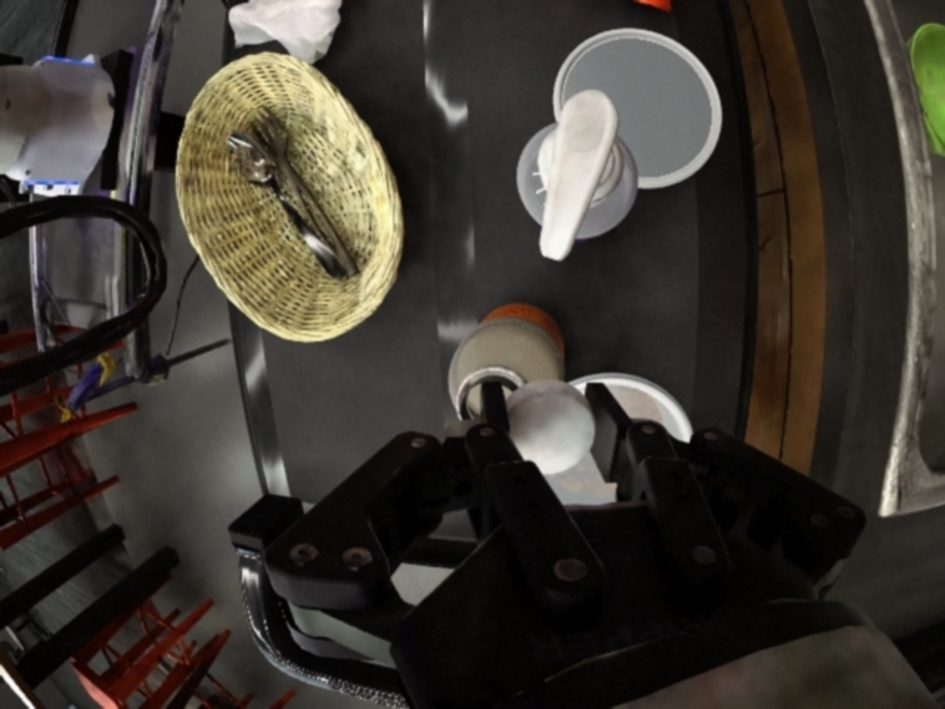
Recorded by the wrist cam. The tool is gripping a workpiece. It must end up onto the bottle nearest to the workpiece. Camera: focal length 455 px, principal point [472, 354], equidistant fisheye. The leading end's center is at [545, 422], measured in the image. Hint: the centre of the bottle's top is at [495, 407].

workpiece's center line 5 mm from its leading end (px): [546, 430]
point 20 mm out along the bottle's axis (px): [487, 423]
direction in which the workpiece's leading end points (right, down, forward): [0.02, -0.40, 0.92]
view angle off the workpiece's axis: 33°
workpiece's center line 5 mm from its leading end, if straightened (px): [544, 427]
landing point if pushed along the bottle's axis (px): [547, 396]
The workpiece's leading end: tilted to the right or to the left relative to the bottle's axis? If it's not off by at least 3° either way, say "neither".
left
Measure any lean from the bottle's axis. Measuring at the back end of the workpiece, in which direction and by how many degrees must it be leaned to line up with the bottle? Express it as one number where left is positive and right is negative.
+12°
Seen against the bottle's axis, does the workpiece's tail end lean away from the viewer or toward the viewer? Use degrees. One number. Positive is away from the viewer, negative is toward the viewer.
8
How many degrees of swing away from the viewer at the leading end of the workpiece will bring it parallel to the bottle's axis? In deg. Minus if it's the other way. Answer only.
8
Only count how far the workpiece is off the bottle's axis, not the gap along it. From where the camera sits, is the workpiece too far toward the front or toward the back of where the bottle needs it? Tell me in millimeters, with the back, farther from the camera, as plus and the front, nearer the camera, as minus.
-11 mm
